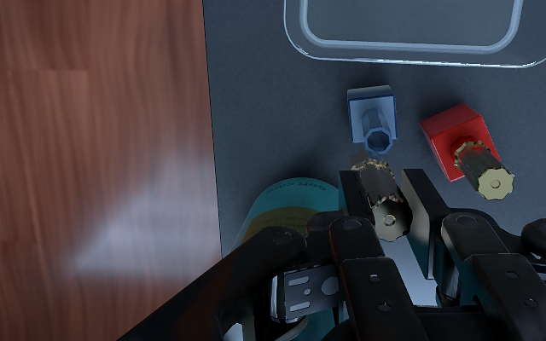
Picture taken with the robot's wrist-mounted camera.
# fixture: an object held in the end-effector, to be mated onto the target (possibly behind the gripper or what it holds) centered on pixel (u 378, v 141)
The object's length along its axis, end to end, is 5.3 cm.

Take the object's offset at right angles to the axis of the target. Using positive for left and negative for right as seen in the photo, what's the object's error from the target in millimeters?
+7.7 mm

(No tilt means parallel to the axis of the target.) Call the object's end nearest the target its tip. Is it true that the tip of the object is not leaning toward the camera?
No

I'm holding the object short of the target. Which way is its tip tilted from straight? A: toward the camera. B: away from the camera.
A

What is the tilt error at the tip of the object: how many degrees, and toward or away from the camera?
2.7° toward the camera

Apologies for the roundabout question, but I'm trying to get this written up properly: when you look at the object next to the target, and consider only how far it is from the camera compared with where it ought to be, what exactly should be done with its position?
Move it closer to the camera

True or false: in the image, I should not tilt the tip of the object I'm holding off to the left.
True
